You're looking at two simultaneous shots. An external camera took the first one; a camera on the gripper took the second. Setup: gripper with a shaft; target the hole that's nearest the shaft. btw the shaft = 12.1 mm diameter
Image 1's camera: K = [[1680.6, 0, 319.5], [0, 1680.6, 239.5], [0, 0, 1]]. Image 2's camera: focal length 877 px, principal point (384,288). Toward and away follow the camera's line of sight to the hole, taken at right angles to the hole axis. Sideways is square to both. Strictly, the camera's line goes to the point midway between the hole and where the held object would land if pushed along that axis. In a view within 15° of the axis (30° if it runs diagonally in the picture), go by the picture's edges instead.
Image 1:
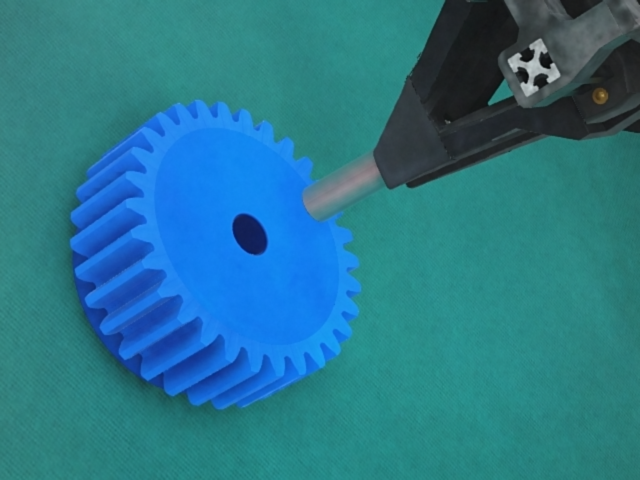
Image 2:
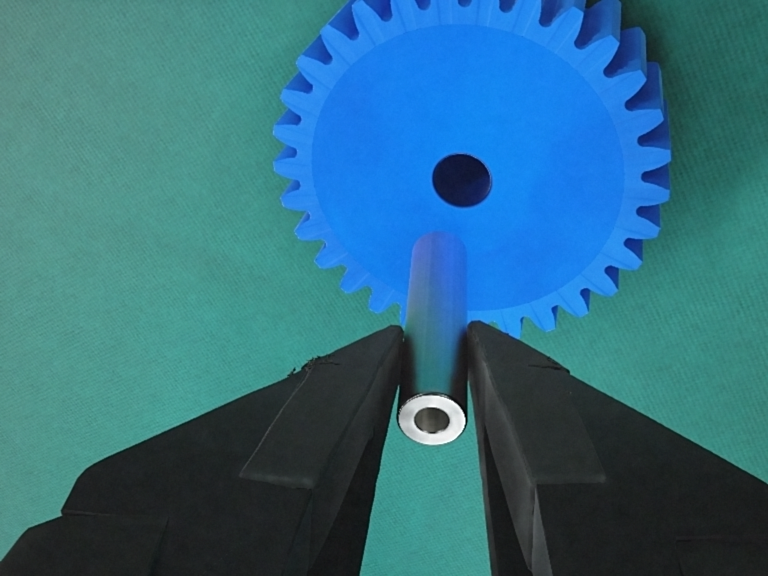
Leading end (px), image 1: (314,205)
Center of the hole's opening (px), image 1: (250,234)
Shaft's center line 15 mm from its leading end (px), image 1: (350,184)
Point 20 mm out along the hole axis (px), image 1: (290,208)
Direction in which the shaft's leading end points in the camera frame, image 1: [-0.75, 0.42, 0.51]
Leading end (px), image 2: (439,253)
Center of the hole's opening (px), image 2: (461,181)
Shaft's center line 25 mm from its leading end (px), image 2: (436,321)
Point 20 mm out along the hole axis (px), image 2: (447,220)
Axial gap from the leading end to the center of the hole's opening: 2.95 cm
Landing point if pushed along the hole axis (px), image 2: (461,192)
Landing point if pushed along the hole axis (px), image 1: (254,243)

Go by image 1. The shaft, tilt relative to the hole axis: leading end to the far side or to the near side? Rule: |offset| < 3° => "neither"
Near side

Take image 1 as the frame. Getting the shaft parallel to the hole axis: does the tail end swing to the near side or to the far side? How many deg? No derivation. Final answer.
Near side, 8.6°
